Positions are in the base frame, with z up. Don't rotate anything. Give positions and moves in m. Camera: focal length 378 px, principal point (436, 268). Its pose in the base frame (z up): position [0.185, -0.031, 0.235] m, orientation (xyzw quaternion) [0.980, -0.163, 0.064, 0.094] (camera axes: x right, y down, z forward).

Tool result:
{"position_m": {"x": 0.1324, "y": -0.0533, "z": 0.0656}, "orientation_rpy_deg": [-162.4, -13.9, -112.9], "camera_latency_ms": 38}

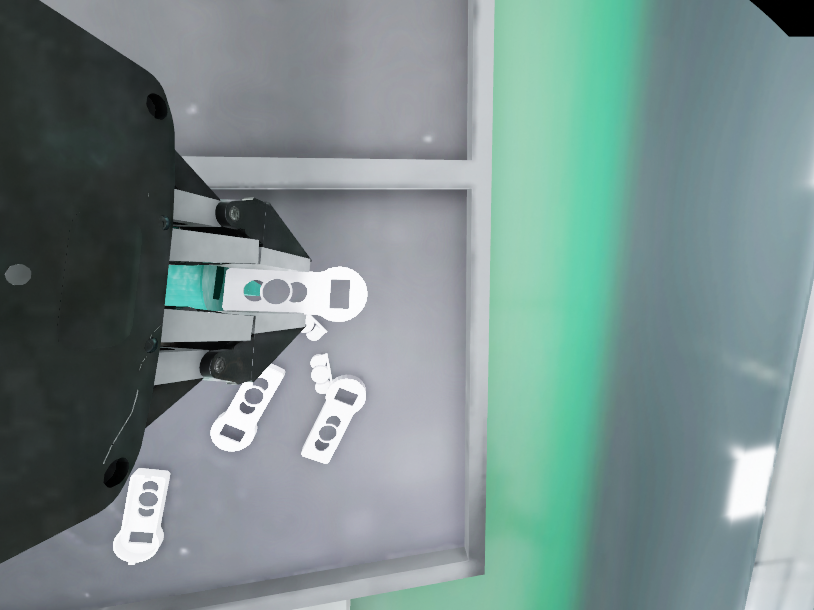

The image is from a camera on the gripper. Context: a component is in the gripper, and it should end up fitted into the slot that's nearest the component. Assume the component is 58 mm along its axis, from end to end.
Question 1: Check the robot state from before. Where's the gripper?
{"x": 0.1324, "y": -0.0533, "z": 0.0656}

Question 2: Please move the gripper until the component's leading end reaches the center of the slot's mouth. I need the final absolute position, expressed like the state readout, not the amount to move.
{"x": 0.1315, "y": -0.0473, "z": 0.0641}
